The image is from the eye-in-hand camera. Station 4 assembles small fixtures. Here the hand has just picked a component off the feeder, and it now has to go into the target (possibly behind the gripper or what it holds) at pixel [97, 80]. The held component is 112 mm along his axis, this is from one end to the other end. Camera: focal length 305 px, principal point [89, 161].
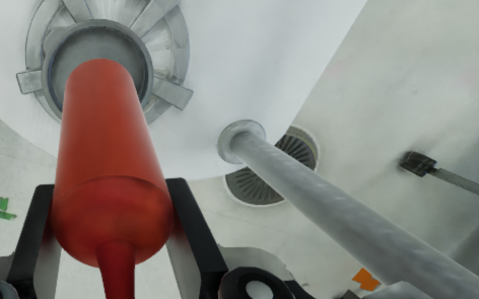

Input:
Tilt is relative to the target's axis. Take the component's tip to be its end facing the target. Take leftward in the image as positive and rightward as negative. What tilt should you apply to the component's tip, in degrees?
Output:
-2°

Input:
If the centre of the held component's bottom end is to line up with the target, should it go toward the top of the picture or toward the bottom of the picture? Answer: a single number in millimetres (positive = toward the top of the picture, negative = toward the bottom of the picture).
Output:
0

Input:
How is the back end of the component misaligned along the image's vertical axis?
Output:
Tilted down

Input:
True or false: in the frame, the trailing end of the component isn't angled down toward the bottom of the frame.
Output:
False
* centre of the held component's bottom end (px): [99, 91]
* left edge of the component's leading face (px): [65, 91]
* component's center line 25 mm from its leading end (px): [101, 116]
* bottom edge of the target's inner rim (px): [97, 128]
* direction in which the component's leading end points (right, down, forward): [-0.02, -0.62, 0.78]
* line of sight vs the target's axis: 10°

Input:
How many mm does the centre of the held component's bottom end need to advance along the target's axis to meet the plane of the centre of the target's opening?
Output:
Can't tell exactly when looking along the axis: probably 23 to 42 mm. A look from the side would settle it.
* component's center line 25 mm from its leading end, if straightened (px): [100, 103]
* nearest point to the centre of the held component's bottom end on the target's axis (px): [98, 91]
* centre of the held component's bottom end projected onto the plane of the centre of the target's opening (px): [98, 80]
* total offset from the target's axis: 0 mm
